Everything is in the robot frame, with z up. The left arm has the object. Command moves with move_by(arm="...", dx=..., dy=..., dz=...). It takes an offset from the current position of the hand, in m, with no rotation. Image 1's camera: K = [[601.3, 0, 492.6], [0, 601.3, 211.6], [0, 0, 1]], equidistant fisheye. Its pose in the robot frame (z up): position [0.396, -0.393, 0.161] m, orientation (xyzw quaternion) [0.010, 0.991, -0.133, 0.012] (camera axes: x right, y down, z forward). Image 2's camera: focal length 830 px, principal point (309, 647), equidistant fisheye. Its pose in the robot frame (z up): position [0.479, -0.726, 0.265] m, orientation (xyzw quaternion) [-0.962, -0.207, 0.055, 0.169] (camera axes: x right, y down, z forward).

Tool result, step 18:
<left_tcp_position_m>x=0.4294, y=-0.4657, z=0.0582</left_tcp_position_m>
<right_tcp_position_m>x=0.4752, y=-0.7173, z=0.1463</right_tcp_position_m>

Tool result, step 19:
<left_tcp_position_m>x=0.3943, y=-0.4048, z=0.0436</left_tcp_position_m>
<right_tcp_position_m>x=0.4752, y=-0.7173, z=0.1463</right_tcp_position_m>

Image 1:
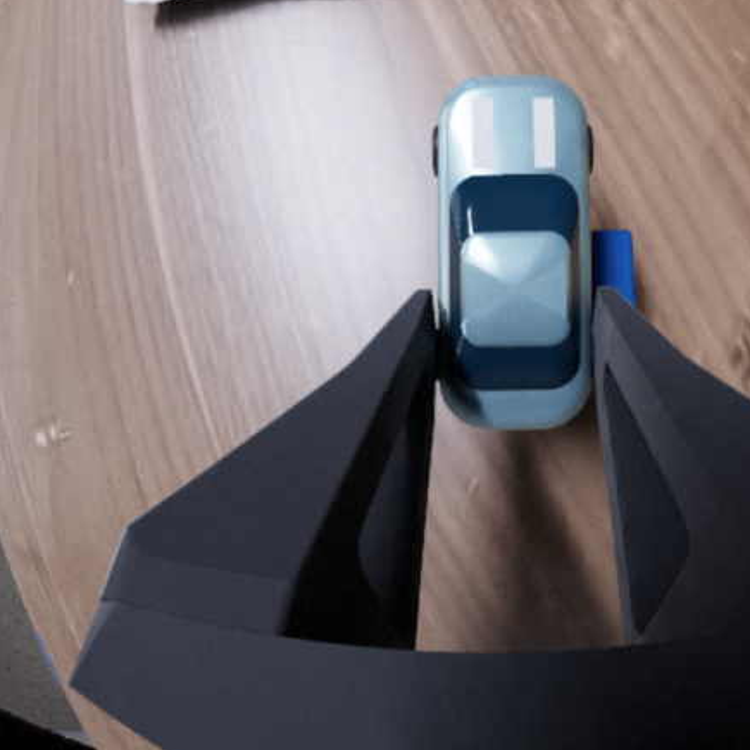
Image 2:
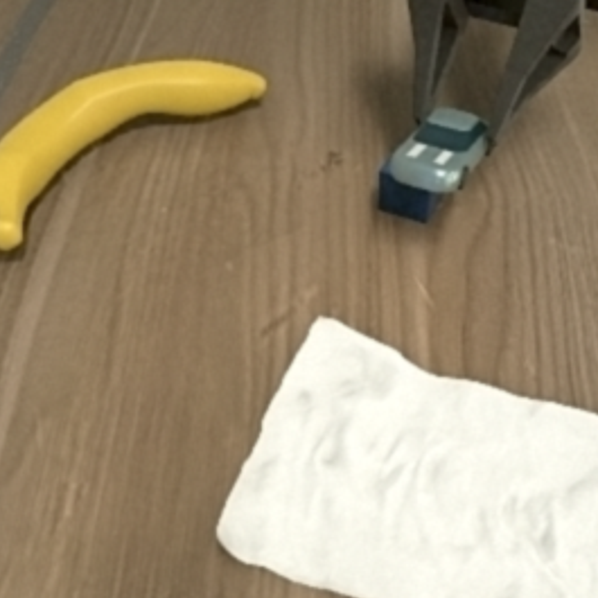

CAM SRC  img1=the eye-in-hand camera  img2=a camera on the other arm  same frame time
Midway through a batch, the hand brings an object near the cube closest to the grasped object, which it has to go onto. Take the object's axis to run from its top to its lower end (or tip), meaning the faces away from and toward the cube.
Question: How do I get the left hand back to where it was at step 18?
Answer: move_by(arm="left", dx=0.0351, dy=-0.0609, dz=0.0146)

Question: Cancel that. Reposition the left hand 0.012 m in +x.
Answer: move_by(arm="left", dx=0.0120, dy=0.0000, dz=0.0000)

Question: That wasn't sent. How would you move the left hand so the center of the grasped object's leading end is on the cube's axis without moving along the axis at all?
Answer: move_by(arm="left", dx=-0.0154, dy=0.0057, dz=0.0000)
